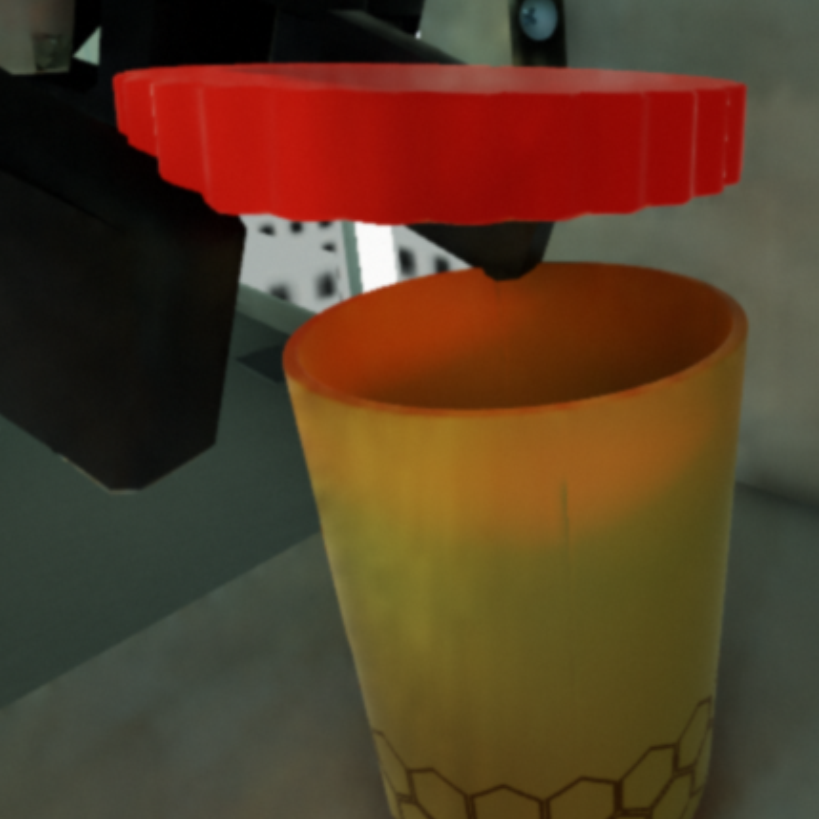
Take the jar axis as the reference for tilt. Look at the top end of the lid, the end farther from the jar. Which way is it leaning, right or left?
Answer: Right
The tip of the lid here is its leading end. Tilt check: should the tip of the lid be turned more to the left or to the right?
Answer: right
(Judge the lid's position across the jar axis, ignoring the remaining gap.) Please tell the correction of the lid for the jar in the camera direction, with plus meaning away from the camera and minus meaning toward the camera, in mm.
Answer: +5.4 mm
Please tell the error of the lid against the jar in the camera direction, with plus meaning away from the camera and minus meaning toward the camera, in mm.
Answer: -5.4 mm
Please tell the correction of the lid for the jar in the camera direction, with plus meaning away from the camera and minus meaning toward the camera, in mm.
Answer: +5.4 mm
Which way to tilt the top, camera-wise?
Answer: Away from the camera.
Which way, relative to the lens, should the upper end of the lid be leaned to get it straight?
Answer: Away from the lens
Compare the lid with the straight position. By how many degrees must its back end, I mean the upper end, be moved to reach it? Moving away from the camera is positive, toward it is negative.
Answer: +2°
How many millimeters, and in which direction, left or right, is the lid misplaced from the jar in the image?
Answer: 5.1 mm, left
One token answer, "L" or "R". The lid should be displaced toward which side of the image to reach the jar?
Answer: R
